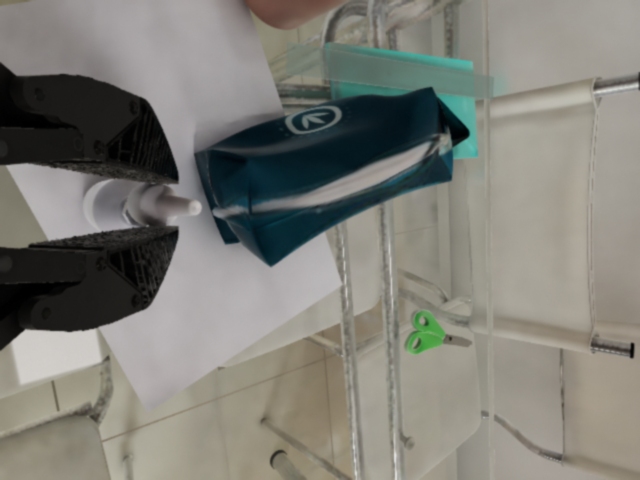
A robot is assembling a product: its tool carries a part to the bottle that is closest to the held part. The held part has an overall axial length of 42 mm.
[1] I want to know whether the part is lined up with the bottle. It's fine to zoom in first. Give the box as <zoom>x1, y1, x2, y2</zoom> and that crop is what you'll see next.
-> <zoom>100, 150, 220, 270</zoom>
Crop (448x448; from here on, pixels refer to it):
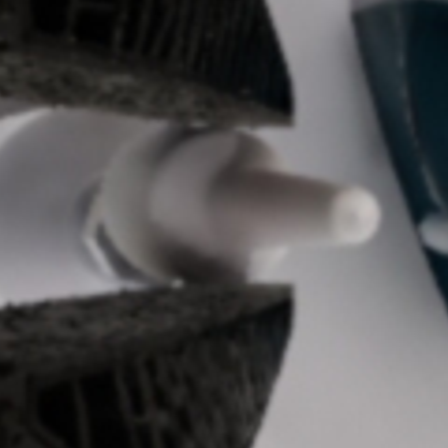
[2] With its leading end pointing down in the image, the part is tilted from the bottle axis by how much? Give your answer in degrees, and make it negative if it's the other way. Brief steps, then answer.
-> Leading end at (175, 203)
30 mm back along its center line: (299, 211)
If it were straight, that would be at (229, 209)
The difference has a component of 3.1 px down in the image
At about 9.1 px/mm, that's 3.1 / 9.1 = 0.3 mm
Its tail end leans asin(0.3 / 30) = 1° that way, so its leading end points up in the image
Answer: -1
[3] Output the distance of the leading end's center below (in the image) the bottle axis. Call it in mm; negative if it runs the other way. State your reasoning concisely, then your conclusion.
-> Leading end at (175, 203), bottle at (154, 234)
Gap along the axis ≈ 15.3 mm
Pushed straight on, it lands at (153, 200)
Its miss has a component of 33.5 px up in the image
Scale that way ≈ 7.52 px/mm
Offset = 33.5 / 7.52 = 4.5 mm
Answer: -4.5
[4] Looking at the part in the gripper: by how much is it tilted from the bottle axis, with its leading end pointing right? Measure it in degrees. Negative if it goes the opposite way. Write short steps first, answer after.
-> Leading end at (175, 203)
30 mm back along its center line: (299, 211)
If it were straight, that would be at (229, 209)
The difference has a component of 72.6 px right
At about 9.39 px/mm, that's 72.6 / 9.39 = 7.7 mm
Its tail end leans asin(7.7 / 30) = 15° that way, so its leading end points left
Answer: -15
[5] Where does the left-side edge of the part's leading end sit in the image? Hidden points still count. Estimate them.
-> (96, 205)
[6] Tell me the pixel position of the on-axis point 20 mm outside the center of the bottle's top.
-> (184, 240)
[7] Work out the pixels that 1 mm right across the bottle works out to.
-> 8.0
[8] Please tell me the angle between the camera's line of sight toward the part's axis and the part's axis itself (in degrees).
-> 25°
